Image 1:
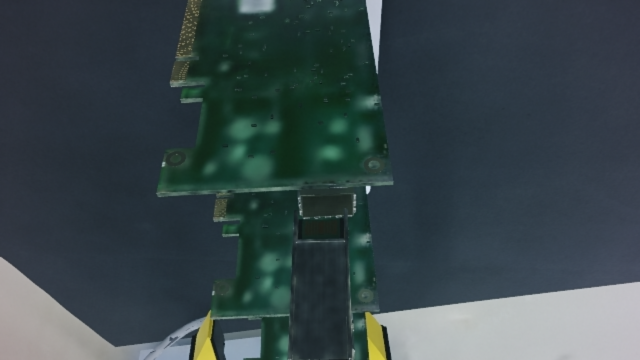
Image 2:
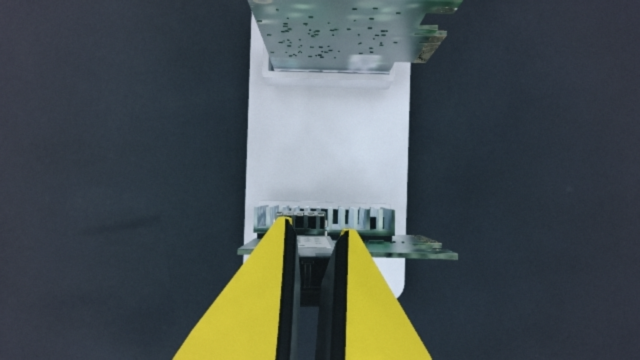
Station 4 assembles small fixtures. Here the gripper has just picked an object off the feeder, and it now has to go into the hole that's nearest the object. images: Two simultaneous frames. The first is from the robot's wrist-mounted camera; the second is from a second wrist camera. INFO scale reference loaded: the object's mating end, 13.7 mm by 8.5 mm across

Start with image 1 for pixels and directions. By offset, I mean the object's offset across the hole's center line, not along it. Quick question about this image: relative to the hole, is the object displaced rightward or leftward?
It's displaced leftward.

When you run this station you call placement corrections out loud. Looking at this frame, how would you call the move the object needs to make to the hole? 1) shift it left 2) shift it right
2

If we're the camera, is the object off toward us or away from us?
toward us

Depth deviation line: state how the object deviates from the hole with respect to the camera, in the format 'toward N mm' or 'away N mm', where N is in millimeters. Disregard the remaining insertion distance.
toward 4.5 mm

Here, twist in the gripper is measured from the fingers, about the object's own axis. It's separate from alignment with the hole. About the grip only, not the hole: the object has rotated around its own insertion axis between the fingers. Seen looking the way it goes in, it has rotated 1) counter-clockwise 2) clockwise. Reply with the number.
1

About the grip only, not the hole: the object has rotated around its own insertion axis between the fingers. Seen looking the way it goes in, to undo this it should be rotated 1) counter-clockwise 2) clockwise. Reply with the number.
2

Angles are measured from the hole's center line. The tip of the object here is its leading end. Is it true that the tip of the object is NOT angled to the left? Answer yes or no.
yes
